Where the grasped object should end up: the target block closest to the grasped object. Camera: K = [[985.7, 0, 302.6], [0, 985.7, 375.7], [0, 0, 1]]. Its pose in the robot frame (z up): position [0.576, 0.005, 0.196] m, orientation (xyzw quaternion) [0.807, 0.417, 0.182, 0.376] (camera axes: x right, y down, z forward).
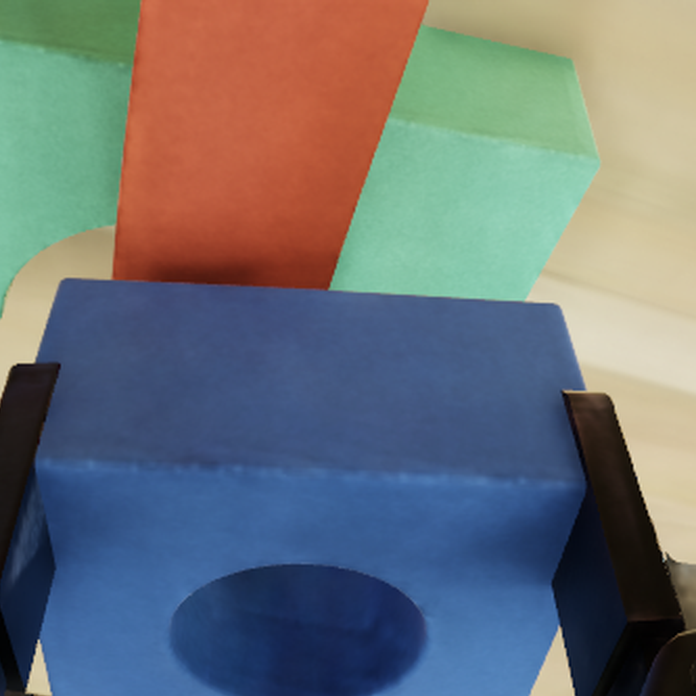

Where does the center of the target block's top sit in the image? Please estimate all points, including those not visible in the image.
[212, 333]

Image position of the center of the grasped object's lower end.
[298, 456]

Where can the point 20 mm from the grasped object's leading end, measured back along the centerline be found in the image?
[298, 549]

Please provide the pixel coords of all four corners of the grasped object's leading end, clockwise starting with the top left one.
[57, 272], [564, 298], [473, 590], [96, 576]

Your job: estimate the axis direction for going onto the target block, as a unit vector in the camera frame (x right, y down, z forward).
[0.02, -0.76, 0.65]

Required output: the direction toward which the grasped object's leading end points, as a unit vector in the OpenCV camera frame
[0.00, -0.68, 0.74]

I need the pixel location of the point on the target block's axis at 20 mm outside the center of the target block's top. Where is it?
[203, 422]

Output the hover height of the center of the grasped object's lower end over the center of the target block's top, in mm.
17

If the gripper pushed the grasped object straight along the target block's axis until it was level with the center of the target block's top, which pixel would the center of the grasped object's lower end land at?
[300, 380]

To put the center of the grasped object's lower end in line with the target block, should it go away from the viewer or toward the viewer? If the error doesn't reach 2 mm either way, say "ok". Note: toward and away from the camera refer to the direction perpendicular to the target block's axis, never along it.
toward

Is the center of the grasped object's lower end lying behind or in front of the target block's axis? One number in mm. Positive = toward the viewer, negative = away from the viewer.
-11

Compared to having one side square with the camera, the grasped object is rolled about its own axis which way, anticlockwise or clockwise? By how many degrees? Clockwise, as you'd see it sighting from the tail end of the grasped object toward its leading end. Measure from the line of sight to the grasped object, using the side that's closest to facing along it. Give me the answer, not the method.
3° clockwise

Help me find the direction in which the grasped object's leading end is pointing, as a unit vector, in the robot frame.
[0.08, -0.08, -0.99]

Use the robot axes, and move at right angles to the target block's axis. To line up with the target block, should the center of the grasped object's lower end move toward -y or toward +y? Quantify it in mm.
5 mm -y

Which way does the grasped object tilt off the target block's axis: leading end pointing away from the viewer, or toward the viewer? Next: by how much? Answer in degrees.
7° away

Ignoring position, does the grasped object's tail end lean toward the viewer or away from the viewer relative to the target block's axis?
toward

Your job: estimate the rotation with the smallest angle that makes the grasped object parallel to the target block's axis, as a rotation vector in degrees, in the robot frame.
[5, 5, 0]

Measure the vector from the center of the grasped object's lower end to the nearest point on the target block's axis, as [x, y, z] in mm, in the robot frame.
[-19.3, -5.2, 0.0]

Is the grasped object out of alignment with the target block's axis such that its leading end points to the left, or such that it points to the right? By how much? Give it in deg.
1° left

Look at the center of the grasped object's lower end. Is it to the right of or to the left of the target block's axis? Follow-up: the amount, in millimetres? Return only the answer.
16 mm right

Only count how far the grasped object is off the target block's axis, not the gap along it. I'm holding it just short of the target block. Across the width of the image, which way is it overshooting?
To the right.

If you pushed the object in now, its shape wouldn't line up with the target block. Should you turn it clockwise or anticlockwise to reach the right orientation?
Turn it clockwise.

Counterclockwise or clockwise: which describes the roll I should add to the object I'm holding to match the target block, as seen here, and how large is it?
Clockwise, 8°.
